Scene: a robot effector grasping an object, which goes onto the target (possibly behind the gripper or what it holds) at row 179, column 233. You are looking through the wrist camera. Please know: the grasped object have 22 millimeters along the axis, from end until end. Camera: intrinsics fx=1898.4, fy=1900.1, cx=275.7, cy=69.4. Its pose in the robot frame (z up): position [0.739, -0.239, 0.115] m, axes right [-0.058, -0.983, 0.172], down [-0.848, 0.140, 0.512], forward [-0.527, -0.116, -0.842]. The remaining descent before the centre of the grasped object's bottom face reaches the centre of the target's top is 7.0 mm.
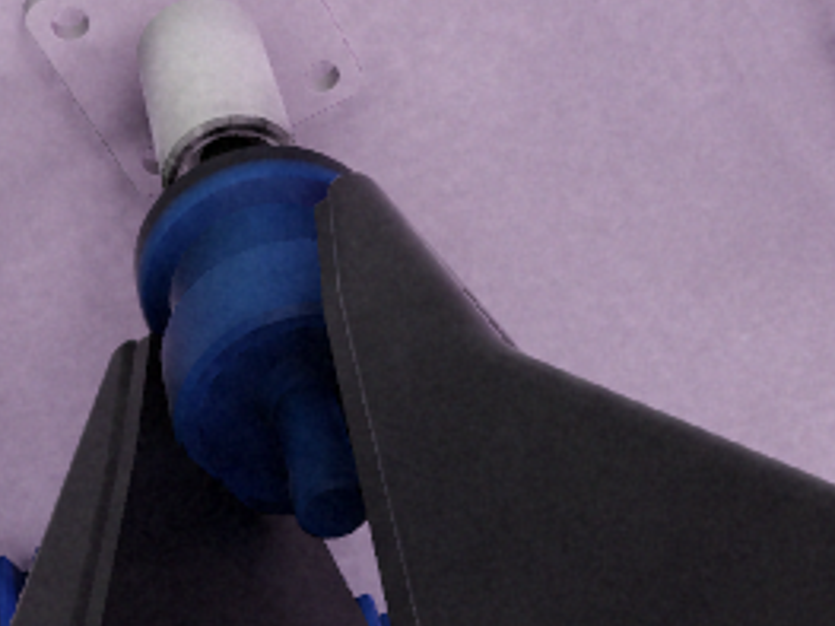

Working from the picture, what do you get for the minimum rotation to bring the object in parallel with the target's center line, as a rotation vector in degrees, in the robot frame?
[0, -3, 0]
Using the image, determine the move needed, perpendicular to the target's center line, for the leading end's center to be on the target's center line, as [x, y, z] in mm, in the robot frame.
[0.2, 0.4, 0.0]
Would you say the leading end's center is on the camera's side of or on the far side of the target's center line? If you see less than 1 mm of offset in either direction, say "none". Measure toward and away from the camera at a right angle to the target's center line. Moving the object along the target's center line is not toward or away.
none
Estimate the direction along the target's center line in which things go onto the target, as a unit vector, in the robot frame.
[0.00, 0.00, -1.00]
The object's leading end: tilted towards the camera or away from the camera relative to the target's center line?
away
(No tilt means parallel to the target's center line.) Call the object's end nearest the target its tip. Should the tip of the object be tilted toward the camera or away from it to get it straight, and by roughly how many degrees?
Toward the camera, 3.0°
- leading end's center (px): [260, 251]
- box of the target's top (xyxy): [162, 119, 303, 238]
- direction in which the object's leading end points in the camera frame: [-0.16, -0.47, 0.87]
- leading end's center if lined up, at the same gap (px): [252, 249]
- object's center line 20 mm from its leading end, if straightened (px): [329, 501]
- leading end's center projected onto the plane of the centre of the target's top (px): [240, 180]
